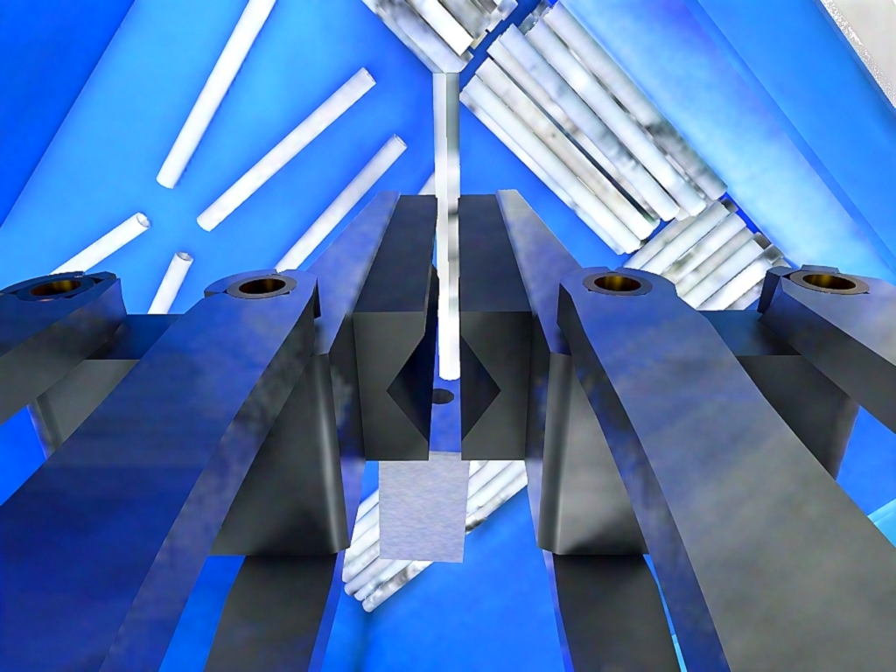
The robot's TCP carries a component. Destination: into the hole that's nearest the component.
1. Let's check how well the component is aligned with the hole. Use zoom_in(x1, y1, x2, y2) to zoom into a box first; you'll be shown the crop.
zoom_in(350, 230, 560, 440)
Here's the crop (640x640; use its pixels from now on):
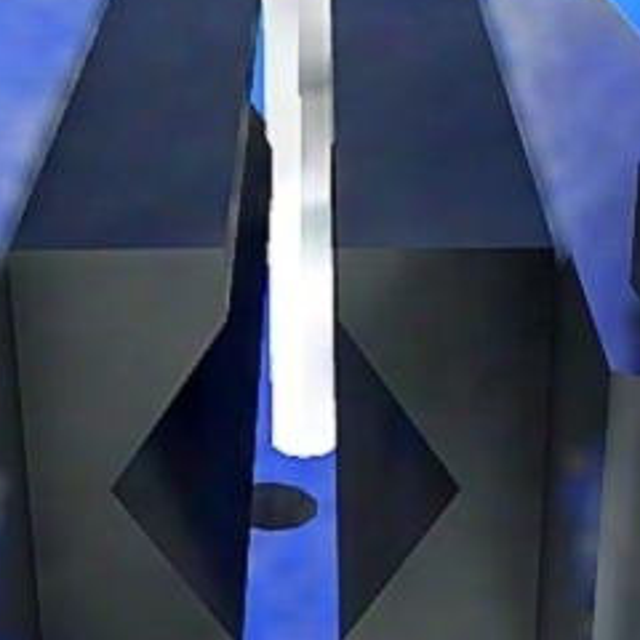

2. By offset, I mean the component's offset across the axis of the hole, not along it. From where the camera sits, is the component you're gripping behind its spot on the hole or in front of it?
In front

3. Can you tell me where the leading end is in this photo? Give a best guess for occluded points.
[305, 440]

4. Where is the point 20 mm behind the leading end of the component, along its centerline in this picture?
[301, 186]

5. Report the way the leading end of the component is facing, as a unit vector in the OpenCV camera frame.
[0.02, 0.90, 0.43]

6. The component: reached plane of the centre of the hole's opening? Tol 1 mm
No

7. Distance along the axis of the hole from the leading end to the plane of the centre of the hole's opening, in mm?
7 mm

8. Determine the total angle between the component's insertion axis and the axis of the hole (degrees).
4
